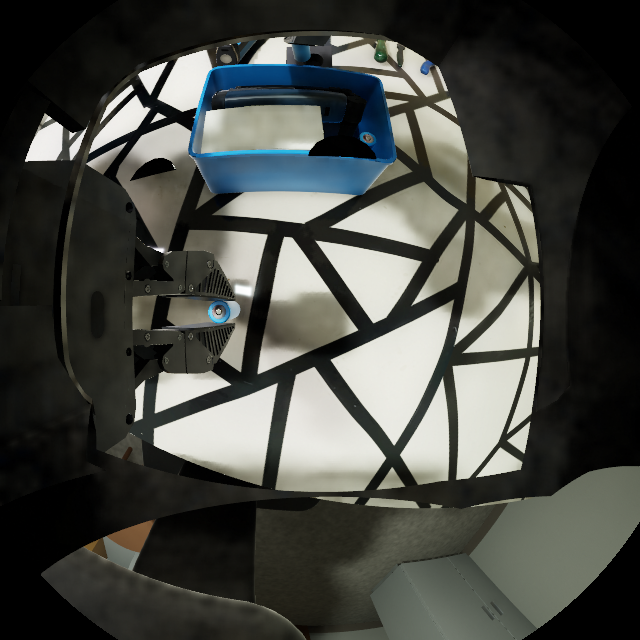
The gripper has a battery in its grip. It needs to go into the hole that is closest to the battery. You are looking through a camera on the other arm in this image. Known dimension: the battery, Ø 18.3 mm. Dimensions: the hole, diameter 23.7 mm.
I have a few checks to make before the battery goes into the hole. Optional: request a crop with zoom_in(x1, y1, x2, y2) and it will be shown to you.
zoom_in(250, 0, 350, 100)
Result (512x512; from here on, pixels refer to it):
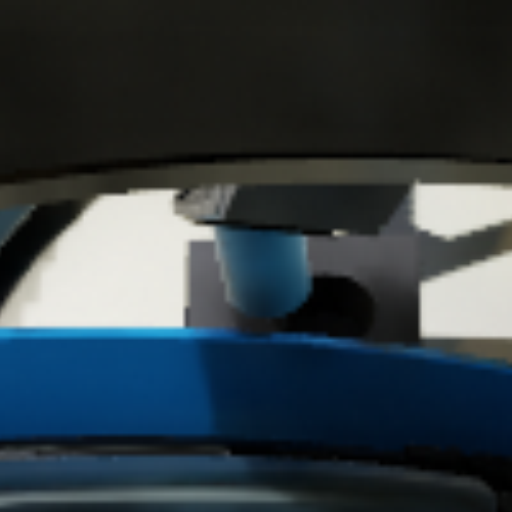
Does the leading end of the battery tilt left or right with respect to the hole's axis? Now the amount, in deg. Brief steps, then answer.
Leading end at (268, 288)
20 mm back along its center line: (262, 250)
If it were straight, that would be at (263, 246)
The difference has a component of 1.9 px left
At about 4.85 px/mm, that's 1.9 / 4.85 = 0.4 mm
Its tail end leans asin(0.4 / 20) = 1° that way, so its leading end points right
Final answer: 1° right
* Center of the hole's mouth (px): (324, 310)
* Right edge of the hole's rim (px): (376, 308)
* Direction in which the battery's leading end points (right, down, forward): [0.01, -0.50, 0.86]
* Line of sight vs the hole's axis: 31°
